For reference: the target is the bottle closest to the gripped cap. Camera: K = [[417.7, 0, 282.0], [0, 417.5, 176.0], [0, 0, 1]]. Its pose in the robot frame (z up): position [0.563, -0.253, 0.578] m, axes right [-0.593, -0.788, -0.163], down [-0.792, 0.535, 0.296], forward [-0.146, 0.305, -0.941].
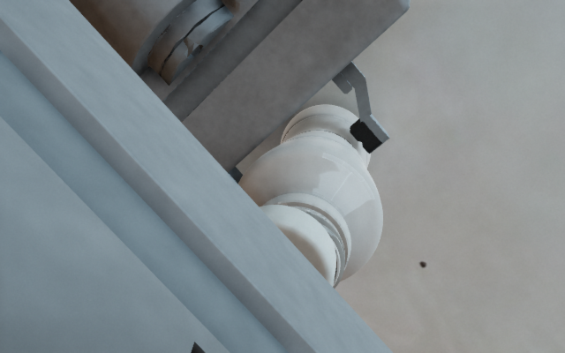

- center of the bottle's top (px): (292, 263)
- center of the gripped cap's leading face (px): (279, 257)
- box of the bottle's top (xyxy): [245, 219, 340, 305]
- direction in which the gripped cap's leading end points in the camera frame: [0.18, -0.29, 0.94]
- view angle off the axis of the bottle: 30°
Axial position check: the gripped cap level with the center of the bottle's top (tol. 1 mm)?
no
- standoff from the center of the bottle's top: 3.2 mm
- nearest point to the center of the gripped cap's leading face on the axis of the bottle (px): (291, 268)
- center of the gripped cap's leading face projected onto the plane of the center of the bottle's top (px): (281, 252)
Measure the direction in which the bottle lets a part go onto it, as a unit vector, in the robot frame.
[0.00, 0.00, -1.00]
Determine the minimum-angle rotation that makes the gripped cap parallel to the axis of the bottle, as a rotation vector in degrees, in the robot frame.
[0, -1, 0]
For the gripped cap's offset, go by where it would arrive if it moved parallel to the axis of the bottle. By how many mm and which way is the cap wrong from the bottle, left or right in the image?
4.9 mm left
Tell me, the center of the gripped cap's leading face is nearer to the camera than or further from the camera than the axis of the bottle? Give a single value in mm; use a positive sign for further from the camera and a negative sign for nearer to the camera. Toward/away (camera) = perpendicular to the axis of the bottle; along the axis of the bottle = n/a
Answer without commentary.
-2.7
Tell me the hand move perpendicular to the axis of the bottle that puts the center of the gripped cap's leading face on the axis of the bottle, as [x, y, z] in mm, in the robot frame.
[-5.5, -0.8, 0.0]
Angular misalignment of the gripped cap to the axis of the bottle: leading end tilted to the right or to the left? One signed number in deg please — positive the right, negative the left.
+1
